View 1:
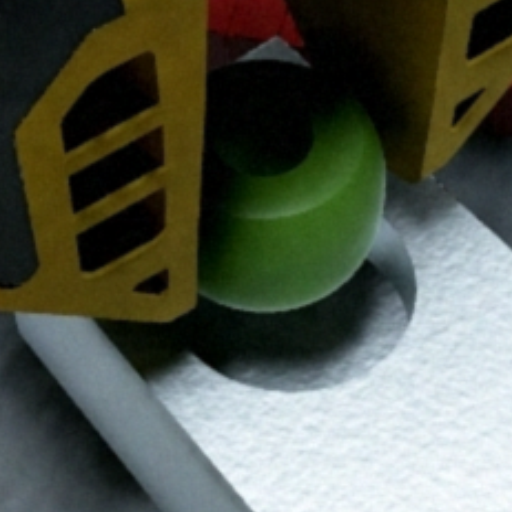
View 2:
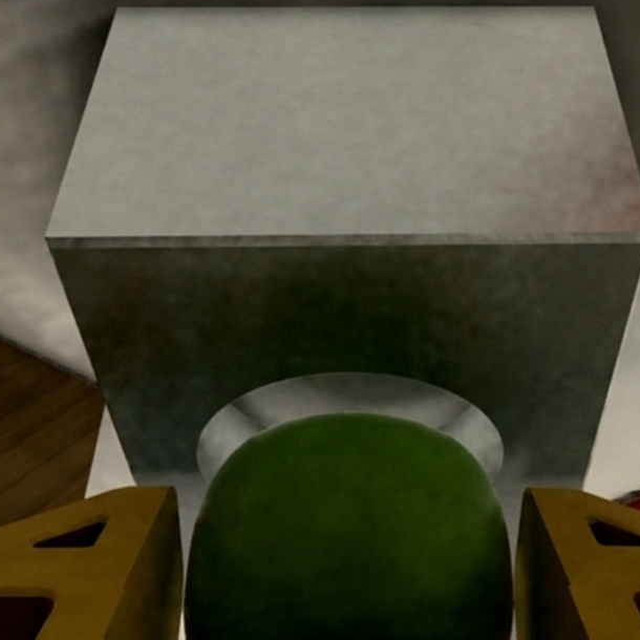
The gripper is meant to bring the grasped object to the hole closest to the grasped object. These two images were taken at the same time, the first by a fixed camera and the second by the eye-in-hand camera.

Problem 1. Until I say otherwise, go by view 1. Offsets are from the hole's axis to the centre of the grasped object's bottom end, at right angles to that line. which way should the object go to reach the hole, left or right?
right
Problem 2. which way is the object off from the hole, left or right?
left
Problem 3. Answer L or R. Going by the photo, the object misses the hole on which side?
L
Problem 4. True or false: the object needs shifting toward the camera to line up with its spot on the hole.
True
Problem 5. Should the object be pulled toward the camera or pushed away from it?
pulled
